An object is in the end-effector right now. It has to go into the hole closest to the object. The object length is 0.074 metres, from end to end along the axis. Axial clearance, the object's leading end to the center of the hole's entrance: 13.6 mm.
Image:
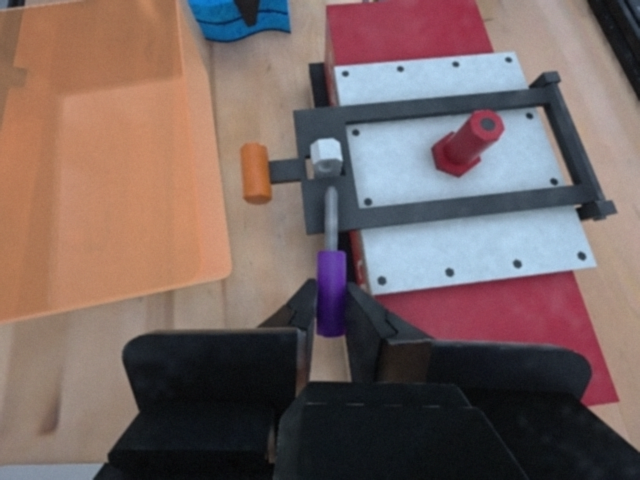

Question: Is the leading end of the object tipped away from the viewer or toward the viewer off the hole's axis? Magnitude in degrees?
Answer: 3 deg toward
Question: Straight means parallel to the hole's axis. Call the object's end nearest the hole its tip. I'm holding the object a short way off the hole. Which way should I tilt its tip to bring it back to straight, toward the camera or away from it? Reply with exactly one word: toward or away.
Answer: away
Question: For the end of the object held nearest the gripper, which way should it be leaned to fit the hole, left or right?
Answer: right
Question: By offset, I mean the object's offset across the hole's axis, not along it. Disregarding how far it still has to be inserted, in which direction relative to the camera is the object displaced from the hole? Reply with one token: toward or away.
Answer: toward
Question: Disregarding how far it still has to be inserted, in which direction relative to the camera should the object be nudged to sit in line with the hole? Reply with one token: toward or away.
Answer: away
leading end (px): (331, 187)
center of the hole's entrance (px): (327, 167)
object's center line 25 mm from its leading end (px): (331, 233)
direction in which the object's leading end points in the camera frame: [0.01, -0.99, 0.13]
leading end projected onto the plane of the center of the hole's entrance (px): (328, 163)
